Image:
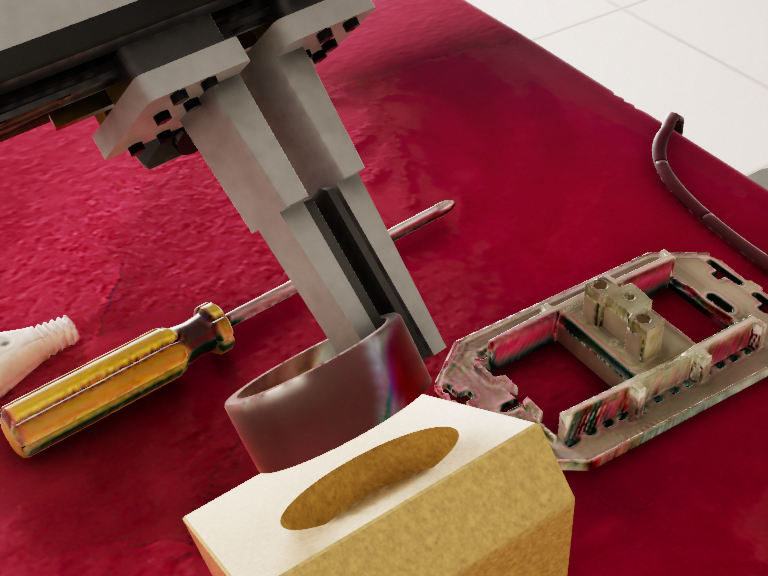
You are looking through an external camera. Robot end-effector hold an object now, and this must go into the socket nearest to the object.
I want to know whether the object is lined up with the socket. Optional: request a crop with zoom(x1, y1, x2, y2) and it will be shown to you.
zoom(170, 216, 530, 576)
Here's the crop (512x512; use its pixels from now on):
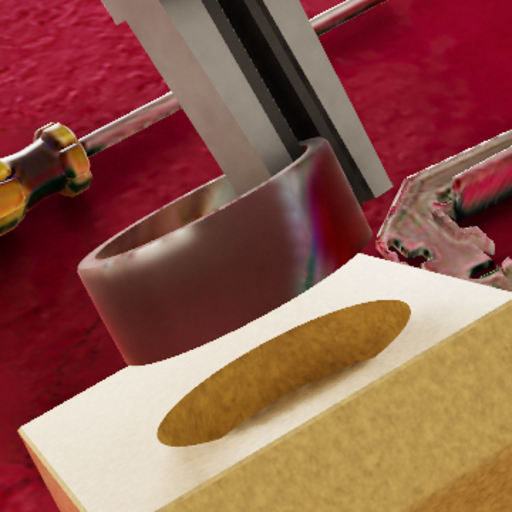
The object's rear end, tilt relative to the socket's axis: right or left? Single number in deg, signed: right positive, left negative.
-1
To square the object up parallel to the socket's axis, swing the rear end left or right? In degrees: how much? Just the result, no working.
Right, 1 degree
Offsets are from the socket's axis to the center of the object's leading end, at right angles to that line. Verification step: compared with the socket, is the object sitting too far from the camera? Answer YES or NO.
NO
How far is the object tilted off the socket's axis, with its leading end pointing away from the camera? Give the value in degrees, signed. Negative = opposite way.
-3
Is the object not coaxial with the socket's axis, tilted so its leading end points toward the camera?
Yes
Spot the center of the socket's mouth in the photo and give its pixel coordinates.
(283, 370)
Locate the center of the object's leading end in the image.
(249, 295)
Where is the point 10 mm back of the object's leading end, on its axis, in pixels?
(220, 240)
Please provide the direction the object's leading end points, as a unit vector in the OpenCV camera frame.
[0.45, 0.89, 0.09]
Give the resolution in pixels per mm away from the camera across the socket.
1.7
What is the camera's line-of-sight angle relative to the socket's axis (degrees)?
74 degrees
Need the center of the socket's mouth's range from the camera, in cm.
28.3 cm
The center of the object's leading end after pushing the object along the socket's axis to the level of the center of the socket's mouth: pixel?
(287, 372)
